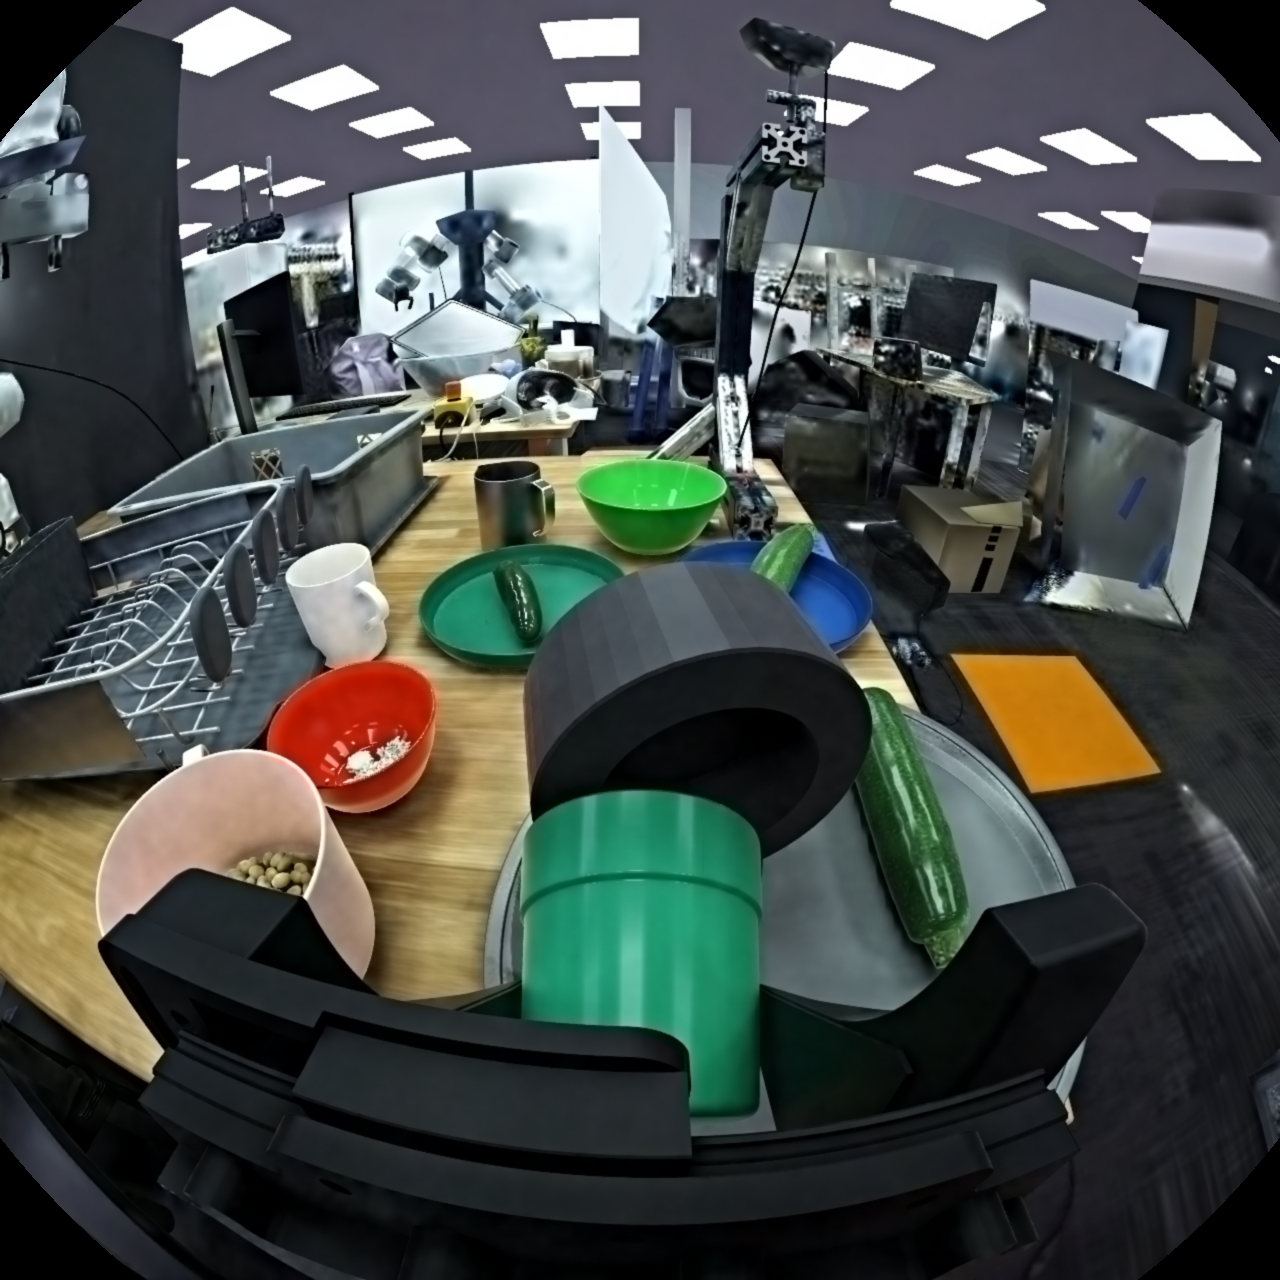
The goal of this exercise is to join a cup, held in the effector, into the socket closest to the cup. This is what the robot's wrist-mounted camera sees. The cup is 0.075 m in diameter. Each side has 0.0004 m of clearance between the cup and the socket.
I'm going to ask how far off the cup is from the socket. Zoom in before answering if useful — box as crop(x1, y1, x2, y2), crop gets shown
crop(360, 540, 990, 1170)
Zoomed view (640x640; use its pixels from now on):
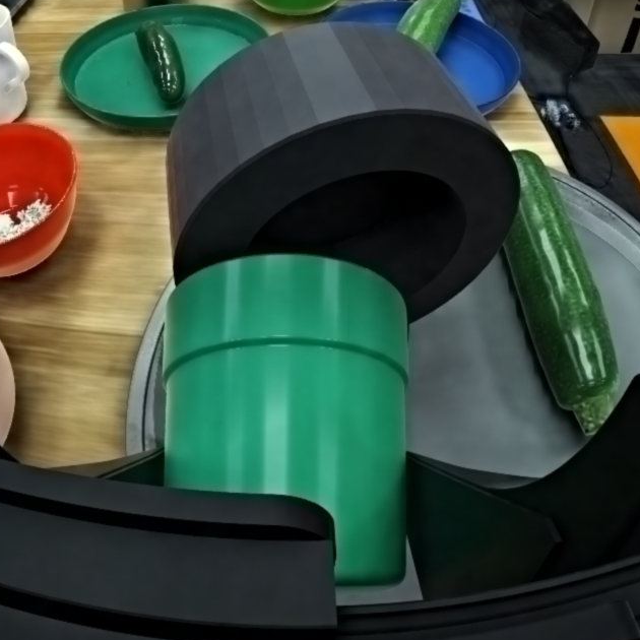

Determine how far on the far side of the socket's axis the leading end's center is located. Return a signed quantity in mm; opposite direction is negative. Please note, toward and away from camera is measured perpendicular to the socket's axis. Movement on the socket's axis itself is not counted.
4.1

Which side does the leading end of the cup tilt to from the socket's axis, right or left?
Right

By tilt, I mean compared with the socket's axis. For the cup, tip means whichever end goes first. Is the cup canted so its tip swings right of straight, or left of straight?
Right
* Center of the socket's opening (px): [358, 258]
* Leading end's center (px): [285, 323]
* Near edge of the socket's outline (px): [341, 178]
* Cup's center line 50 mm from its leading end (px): [284, 476]
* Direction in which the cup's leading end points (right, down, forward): [0.01, -0.61, 0.80]
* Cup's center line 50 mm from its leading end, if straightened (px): [323, 471]
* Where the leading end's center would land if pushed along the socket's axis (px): [277, 290]
